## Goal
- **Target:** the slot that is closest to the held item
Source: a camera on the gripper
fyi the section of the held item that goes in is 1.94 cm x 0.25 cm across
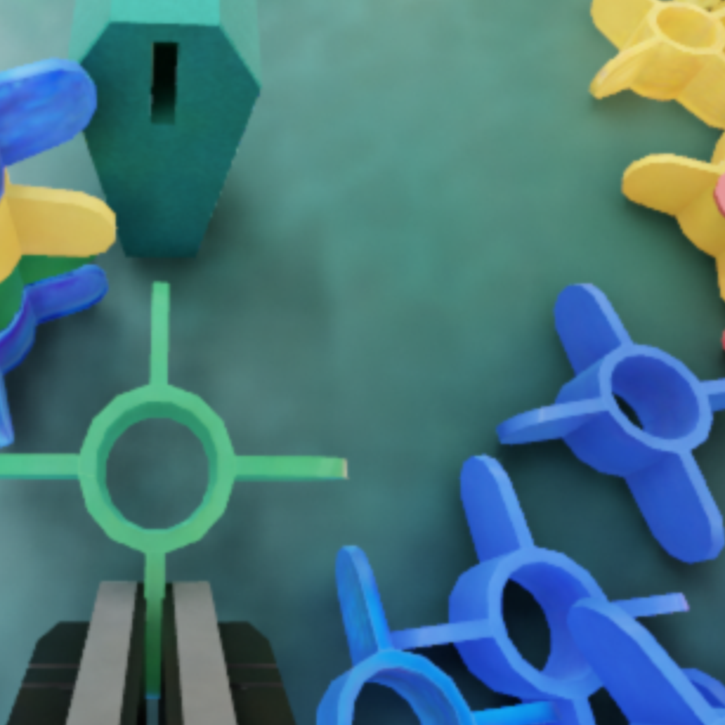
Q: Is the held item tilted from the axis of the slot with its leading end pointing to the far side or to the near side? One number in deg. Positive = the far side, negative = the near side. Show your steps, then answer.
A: If it were straight, the held item would be seen about 64° from end-on
It's seen about 74° from end-on
Its tail end leans 74 - 64 = 10° to the far side, so its leading end points to the near side
Final answer: -10

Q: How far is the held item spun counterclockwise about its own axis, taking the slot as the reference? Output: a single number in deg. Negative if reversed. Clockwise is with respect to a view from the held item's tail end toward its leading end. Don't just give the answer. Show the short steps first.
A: Across its leading end, its midline runs from (153, 286) to (168, 286)
Matched to the slot, that would run from (153, 286) to (168, 286)
So it's rolled about 0°
Final answer: 0

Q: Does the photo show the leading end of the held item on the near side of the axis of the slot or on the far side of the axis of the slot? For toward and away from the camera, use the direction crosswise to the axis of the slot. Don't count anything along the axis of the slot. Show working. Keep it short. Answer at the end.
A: Leading end at (160, 286), slot at (163, 85)
Gap along the axis ≈ 32.0 mm
Pushed straight in, it lands at (165, 135)
Its miss has a component of 49.0 px to the far side
Scale that way ≈ 3.49 px/mm
Offset = 49.0 / 3.49 = 14.0 mm
Final answer: Far side

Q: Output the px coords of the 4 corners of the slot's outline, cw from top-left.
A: (150, 41), (178, 42), (175, 124), (150, 123)

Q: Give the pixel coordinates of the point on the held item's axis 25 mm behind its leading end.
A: (157, 445)

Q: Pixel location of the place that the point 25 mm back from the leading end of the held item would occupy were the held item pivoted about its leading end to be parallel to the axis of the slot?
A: (156, 440)
